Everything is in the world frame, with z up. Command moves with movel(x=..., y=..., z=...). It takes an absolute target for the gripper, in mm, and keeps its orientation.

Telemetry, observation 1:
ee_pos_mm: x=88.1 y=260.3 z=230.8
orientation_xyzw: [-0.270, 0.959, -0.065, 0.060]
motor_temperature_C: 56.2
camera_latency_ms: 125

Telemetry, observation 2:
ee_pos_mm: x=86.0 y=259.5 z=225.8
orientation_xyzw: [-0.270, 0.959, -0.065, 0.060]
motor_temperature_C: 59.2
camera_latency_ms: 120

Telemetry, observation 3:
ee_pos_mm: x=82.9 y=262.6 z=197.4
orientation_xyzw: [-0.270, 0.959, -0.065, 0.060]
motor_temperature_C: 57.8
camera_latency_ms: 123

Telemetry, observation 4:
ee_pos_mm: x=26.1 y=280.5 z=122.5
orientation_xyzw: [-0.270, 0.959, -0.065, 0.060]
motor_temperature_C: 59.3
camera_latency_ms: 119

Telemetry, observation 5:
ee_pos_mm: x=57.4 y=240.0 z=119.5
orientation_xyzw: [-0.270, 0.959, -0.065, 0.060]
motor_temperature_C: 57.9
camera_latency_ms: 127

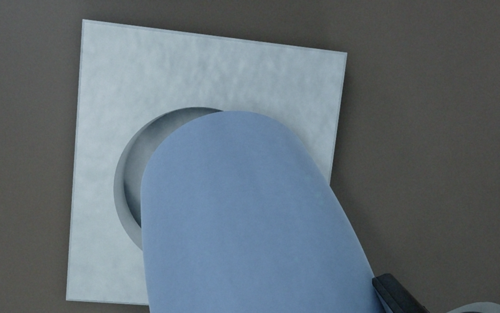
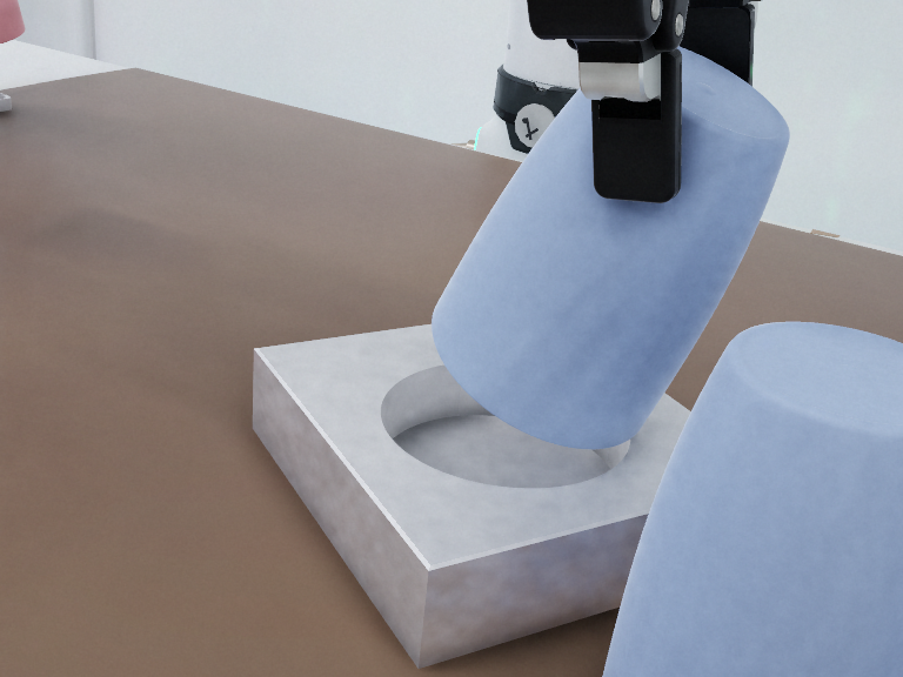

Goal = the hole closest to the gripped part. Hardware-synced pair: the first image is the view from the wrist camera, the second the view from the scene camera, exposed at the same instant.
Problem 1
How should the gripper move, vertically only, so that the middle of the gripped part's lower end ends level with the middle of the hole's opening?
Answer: movel(x=57.4, y=240.0, z=103.2)
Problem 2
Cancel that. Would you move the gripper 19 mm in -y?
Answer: movel(x=57.4, y=221.0, z=119.5)
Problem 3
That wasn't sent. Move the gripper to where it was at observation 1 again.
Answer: movel(x=88.1, y=260.3, z=230.8)
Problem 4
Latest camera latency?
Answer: 127 ms
